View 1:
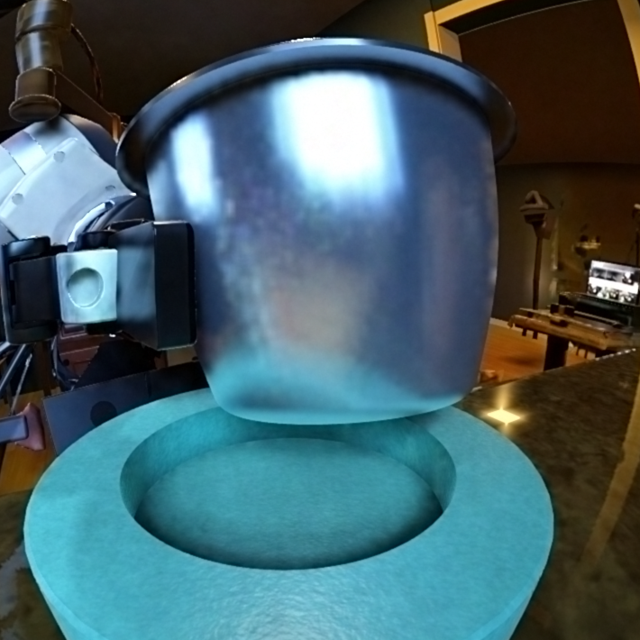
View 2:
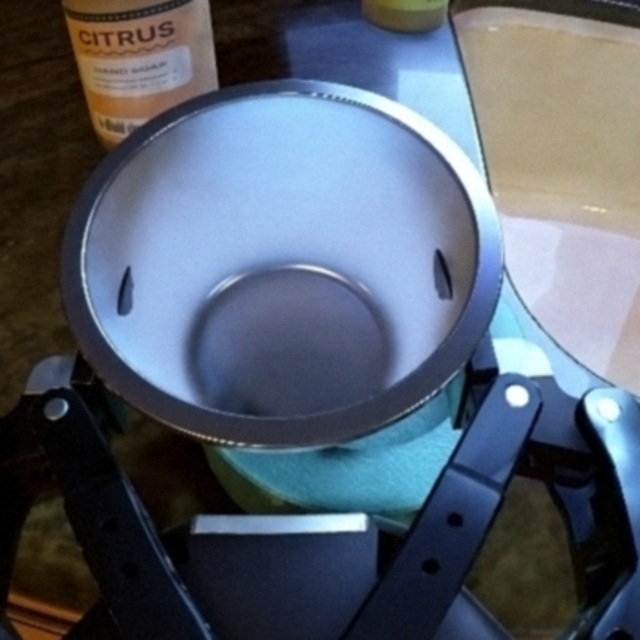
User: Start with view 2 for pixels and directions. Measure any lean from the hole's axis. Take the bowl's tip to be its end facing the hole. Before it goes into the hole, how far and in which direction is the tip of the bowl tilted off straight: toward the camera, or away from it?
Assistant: 10° away from the camera
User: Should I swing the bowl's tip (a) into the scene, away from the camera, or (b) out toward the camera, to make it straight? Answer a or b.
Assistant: b
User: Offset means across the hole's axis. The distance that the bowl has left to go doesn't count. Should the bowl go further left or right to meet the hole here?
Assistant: right
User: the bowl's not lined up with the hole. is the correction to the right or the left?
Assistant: to the right
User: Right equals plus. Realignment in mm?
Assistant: 20 mm
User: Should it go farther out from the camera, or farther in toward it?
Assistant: Farther out from the camera, 7 mm.
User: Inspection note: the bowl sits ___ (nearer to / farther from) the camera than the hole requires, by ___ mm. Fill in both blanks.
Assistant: Nearer to, 7 mm
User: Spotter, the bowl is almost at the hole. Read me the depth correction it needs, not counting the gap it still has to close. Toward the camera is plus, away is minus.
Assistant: -7 mm
